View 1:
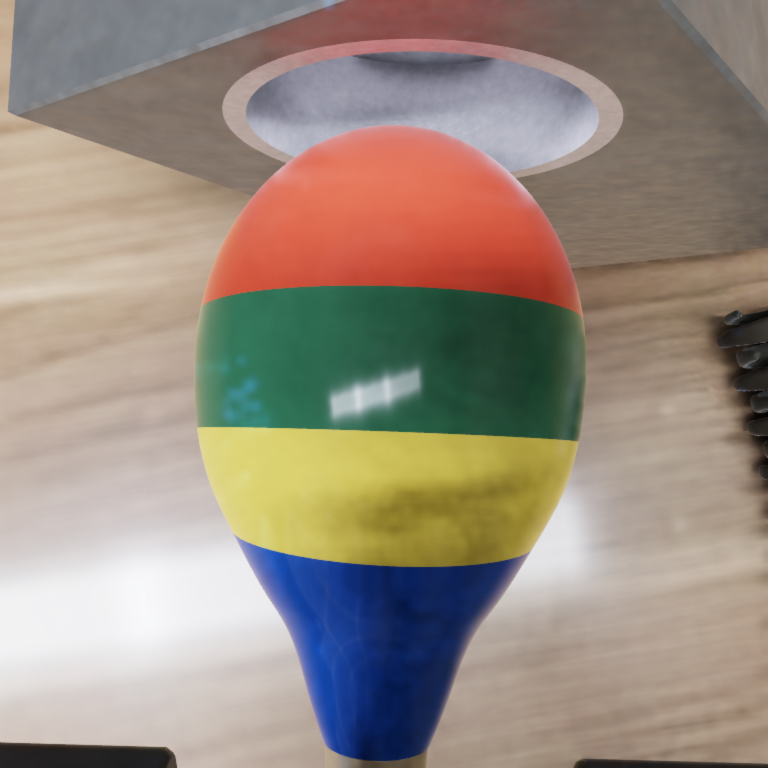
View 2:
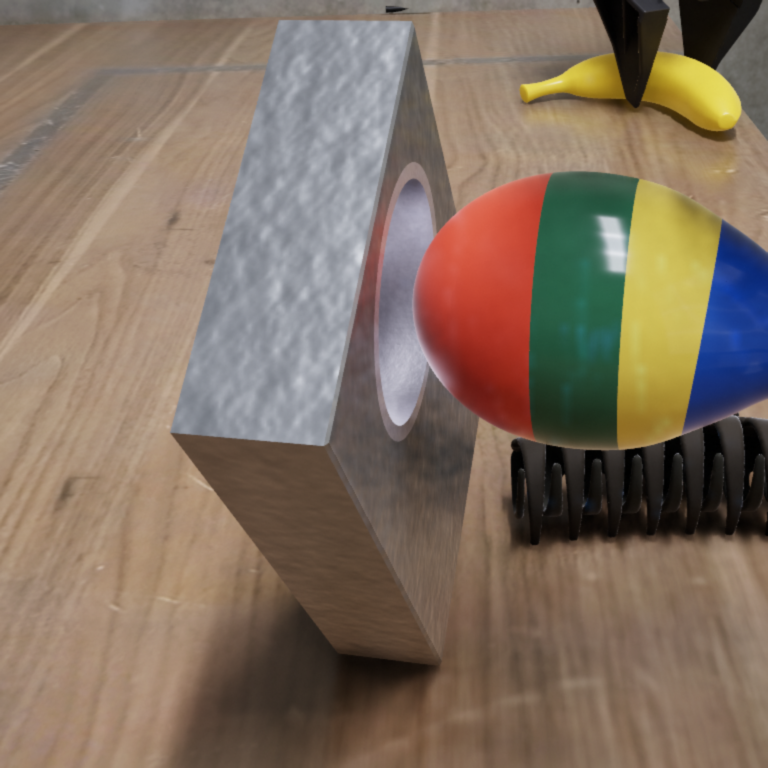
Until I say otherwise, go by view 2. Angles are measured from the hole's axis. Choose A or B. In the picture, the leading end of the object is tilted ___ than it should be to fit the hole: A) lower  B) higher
B

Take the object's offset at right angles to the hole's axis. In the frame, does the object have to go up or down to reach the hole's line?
It has to go down in the frame.

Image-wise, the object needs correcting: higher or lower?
Lower

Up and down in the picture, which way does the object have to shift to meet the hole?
Down

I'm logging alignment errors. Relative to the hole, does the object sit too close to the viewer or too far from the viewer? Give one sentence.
It sits too close to the viewer.

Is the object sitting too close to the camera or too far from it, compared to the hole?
Too close

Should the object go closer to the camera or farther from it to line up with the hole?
Farther
